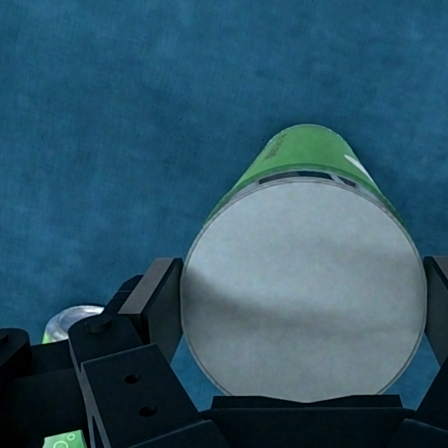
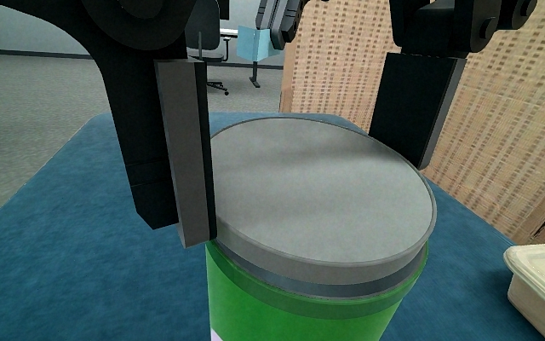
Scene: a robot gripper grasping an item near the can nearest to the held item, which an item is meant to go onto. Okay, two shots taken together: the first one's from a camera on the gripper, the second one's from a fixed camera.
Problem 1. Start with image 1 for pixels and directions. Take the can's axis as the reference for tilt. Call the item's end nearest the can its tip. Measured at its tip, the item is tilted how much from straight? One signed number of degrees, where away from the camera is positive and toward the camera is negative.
+4.6°
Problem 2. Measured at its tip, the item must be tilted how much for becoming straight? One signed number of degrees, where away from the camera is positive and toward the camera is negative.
-4.6°
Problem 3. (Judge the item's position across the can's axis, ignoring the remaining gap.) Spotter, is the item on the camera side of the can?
No
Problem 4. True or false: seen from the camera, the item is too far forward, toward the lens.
False
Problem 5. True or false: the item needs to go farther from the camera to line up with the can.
False
